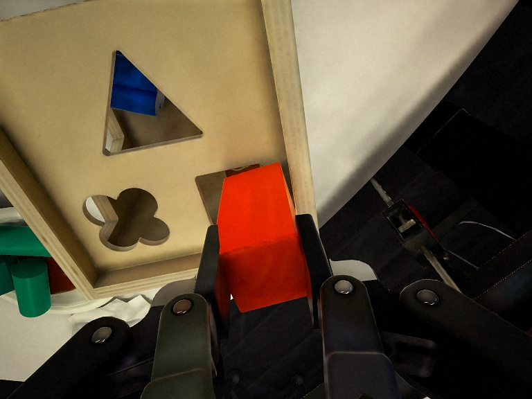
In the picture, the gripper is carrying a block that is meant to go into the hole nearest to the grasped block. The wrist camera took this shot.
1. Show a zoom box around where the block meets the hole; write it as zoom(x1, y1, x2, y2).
zoom(140, 110, 370, 340)
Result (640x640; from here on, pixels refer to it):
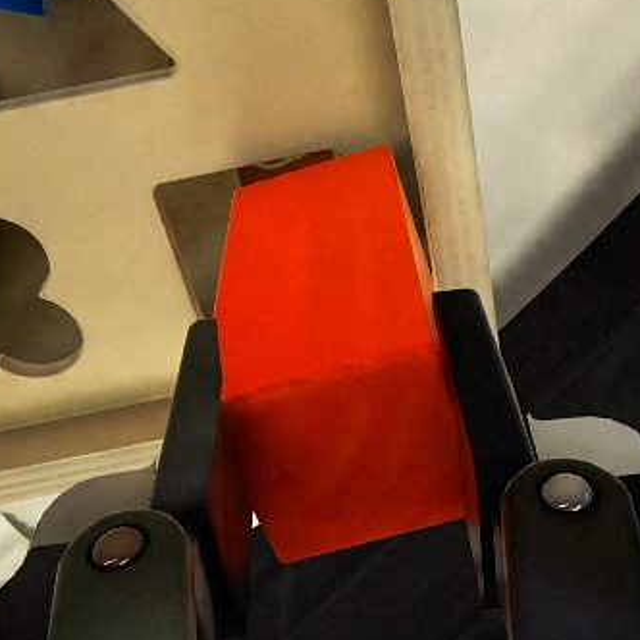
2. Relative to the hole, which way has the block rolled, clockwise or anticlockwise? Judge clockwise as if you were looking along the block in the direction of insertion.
Anticlockwise
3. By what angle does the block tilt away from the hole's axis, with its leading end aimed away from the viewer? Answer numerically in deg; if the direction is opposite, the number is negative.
4
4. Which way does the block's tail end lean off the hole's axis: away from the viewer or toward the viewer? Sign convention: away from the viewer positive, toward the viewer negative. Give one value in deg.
-4
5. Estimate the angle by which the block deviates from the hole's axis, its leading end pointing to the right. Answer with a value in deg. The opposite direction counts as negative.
1
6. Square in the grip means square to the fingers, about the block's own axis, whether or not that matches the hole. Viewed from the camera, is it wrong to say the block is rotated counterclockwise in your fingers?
No
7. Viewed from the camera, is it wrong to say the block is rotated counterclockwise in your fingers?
No
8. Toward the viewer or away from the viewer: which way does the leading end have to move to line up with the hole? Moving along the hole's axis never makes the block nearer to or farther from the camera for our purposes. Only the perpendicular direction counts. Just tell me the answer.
Away
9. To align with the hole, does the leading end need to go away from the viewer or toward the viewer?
Away
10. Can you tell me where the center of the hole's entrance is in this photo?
(266, 246)
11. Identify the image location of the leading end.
(334, 233)
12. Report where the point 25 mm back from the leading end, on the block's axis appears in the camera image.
(340, 307)
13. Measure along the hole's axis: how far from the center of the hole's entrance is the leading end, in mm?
6.1 mm
